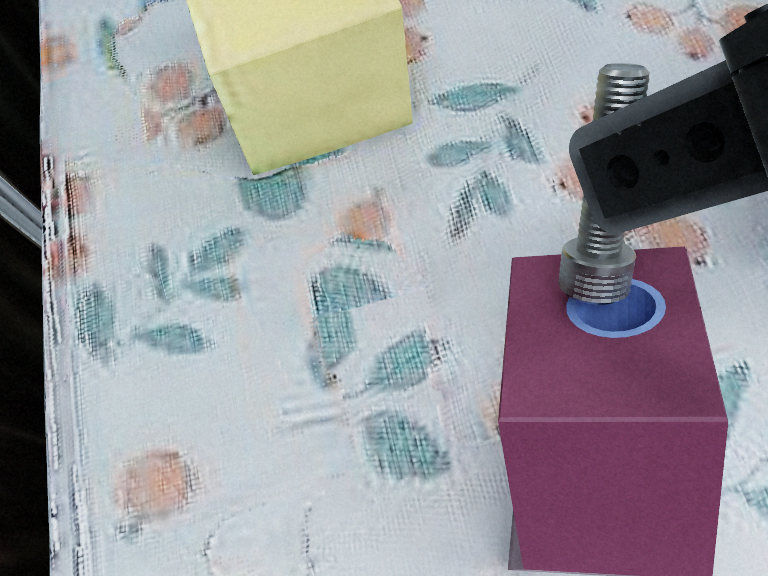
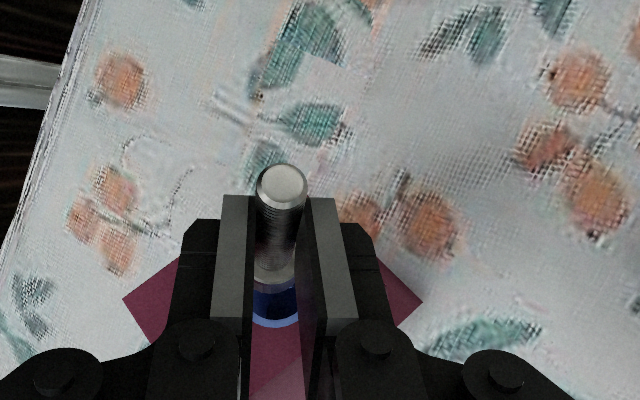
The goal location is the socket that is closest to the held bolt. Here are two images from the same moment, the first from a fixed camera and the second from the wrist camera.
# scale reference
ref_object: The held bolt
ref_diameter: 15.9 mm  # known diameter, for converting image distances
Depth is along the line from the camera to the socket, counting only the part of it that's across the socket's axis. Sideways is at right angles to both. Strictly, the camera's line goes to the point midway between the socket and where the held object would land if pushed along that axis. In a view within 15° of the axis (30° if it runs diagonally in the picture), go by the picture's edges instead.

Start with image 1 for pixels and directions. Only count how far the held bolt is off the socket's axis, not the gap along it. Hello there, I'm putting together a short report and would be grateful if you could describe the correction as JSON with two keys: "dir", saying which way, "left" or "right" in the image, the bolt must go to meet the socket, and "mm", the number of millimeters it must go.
{"dir": "right", "mm": 5}

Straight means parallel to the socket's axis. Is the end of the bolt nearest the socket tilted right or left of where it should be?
left

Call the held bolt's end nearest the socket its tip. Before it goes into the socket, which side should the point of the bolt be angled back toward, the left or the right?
It should be angled back toward the right.

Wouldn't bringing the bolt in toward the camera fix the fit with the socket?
Yes

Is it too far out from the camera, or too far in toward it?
Too far out from the camera, 2 mm.

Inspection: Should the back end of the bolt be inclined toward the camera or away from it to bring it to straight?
The back end should be inclined 10.2° toward the camera.

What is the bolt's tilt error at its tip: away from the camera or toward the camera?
The tip is off by 10.2° toward the camera.

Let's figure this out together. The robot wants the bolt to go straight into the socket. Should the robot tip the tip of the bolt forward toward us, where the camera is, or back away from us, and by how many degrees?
Back away from us, 10.2 degrees.
